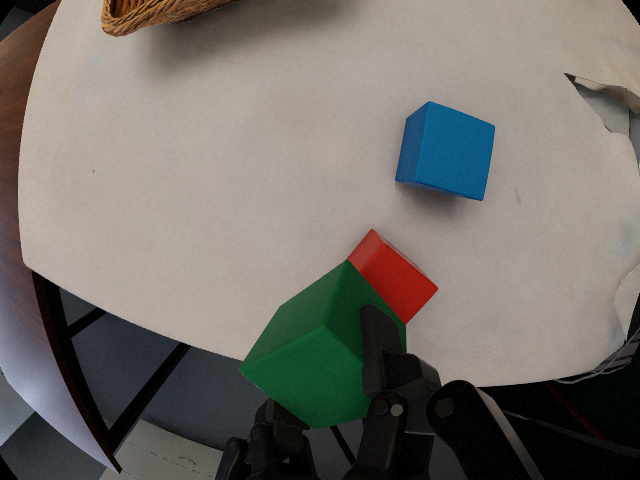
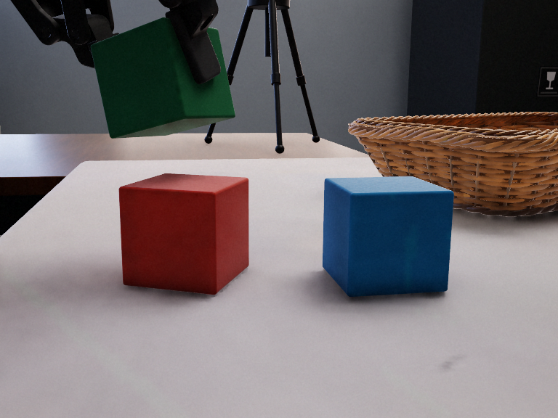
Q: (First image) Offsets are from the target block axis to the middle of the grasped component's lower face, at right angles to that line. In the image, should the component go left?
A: No
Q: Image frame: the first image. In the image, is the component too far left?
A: Yes
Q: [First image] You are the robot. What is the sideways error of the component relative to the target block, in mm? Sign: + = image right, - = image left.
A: -28.2 mm
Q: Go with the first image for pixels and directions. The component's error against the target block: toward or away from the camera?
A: Toward
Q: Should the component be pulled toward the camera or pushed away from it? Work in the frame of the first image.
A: pushed
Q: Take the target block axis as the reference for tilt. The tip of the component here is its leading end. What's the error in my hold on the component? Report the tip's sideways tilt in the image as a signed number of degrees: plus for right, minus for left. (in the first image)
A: 14°
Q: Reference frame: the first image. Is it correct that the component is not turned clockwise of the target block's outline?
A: No
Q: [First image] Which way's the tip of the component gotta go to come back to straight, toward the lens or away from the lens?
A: Away
